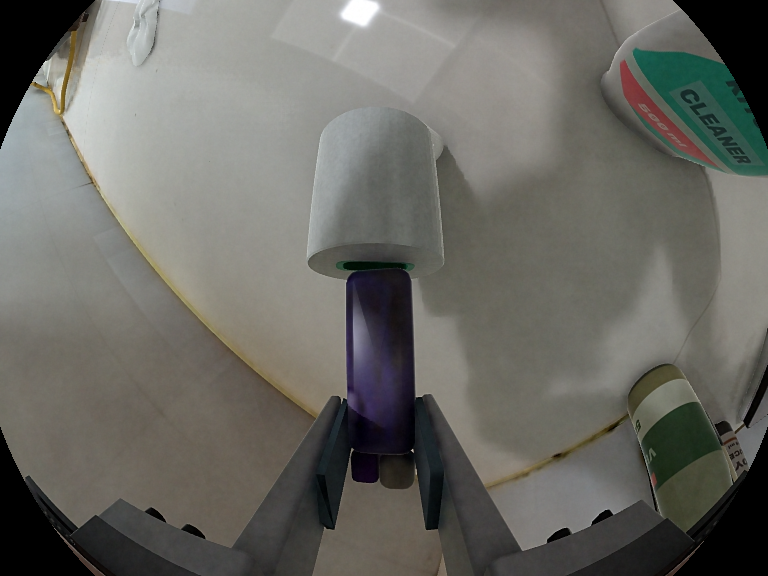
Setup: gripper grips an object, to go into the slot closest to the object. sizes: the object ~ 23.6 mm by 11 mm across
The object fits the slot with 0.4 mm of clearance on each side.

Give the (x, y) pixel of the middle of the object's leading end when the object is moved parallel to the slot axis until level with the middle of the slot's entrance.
(378, 264)
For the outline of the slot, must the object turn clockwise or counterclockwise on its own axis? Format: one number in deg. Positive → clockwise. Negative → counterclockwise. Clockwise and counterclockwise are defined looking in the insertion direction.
+18.2
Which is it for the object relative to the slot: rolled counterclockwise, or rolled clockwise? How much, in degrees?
Counterclockwise, 18.2 deg
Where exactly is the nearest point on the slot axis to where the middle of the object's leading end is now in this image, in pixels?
(375, 272)
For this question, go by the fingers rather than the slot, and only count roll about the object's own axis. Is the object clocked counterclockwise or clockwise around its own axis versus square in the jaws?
Counterclockwise
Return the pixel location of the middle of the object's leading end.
(378, 270)
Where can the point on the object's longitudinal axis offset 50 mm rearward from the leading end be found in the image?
(381, 410)
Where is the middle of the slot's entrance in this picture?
(375, 266)
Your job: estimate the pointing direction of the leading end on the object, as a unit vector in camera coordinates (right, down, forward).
[-0.02, -0.98, 0.21]
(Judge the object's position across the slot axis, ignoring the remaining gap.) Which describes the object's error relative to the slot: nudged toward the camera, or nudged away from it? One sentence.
It's nudged toward the camera.
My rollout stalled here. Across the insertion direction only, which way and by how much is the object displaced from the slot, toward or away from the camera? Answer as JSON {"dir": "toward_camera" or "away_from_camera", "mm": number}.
{"dir": "toward_camera", "mm": 4}
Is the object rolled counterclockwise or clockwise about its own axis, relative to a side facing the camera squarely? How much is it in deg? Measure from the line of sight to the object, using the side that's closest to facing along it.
Counterclockwise, 11.3 deg
